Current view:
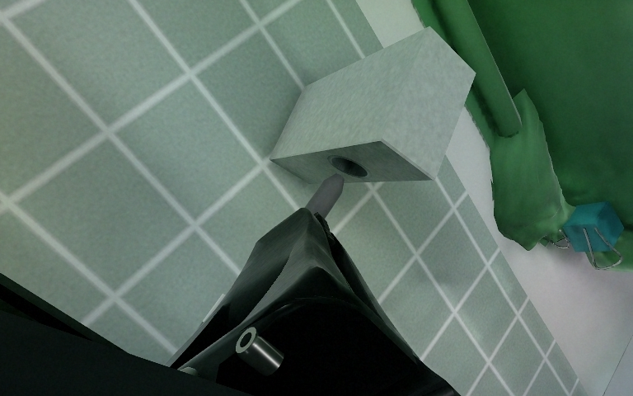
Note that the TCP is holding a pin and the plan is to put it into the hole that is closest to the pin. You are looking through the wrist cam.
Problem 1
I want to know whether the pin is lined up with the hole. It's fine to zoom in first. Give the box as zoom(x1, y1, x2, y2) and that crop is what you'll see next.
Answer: zoom(280, 140, 390, 250)
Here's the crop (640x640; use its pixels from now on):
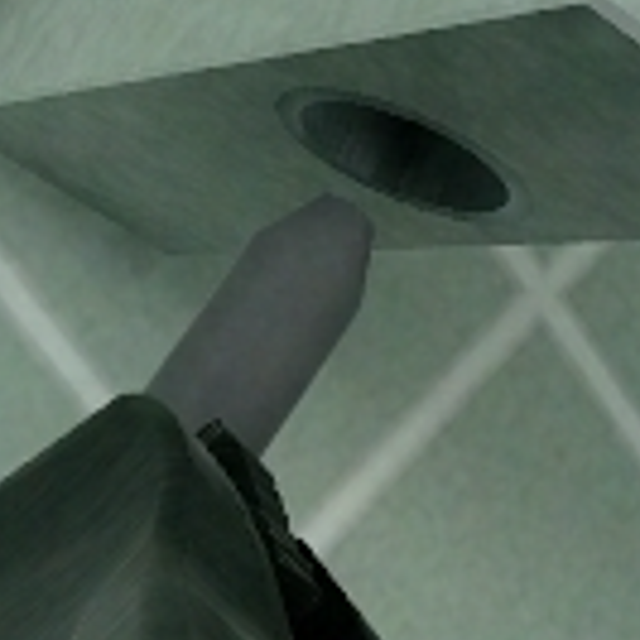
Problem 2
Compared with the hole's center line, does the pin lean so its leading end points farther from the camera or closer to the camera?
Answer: Farther
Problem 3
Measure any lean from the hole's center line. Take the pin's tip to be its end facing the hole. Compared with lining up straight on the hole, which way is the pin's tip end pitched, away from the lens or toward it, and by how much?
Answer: Away from the lens, 11°
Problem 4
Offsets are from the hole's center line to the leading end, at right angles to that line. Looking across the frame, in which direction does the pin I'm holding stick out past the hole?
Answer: To the left.
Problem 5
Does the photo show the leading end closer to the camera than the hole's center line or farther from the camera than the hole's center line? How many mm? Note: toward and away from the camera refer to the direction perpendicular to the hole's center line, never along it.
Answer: Farther, 1.7 mm
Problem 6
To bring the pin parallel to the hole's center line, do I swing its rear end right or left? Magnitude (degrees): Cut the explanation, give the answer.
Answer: Right, 9°
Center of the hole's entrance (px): x=403, y=158
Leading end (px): x=346, y=214
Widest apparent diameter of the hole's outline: 226 px
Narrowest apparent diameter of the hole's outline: 72 px
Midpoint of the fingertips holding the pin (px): x=117, y=568
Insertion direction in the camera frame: [0.40, -0.89, 0.22]
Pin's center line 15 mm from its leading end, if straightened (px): x=249, y=433
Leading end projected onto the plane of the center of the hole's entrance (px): x=373, y=154
